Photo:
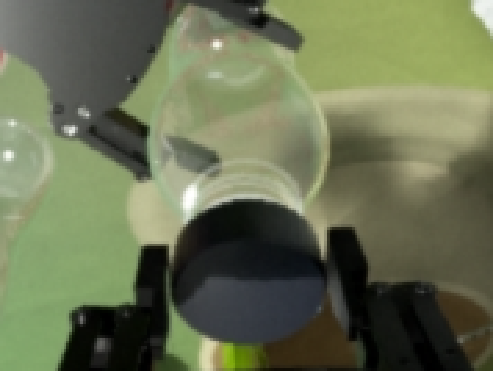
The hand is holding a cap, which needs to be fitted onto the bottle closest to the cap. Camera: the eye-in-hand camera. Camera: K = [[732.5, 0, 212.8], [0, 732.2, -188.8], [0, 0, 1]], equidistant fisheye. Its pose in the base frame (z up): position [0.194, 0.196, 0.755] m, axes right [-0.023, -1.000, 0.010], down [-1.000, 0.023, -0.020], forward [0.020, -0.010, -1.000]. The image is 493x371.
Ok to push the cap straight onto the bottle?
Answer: Not yet. Swing the cap's back end 5 degrees closer to the camera, pivoting on its leading end. Then guide it straight on.
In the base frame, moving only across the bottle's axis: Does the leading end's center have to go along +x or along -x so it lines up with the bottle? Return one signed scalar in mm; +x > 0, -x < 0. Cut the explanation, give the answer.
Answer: -0.2
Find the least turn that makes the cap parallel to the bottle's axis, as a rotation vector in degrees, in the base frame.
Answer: [0, 5, 0]
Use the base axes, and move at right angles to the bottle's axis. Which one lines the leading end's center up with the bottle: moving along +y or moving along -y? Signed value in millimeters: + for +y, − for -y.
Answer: -0.3
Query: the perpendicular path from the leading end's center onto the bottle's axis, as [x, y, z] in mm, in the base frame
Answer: [-0.2, -0.3, 0.0]
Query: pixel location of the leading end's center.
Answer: [246, 255]
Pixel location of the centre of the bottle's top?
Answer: [246, 244]
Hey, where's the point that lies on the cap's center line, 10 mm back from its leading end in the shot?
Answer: [248, 277]
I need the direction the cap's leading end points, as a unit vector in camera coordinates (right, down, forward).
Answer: [-0.01, -0.06, 1.00]
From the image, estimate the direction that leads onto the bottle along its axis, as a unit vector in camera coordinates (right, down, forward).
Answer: [-0.01, 0.02, 1.00]
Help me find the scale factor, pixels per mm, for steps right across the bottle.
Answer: 3.6
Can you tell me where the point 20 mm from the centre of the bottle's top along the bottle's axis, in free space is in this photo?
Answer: [250, 283]
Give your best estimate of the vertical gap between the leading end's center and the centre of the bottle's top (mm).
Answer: 6.6
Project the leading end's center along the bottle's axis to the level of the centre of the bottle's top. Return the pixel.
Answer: [245, 243]
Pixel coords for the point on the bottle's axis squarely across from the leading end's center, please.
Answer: [247, 256]
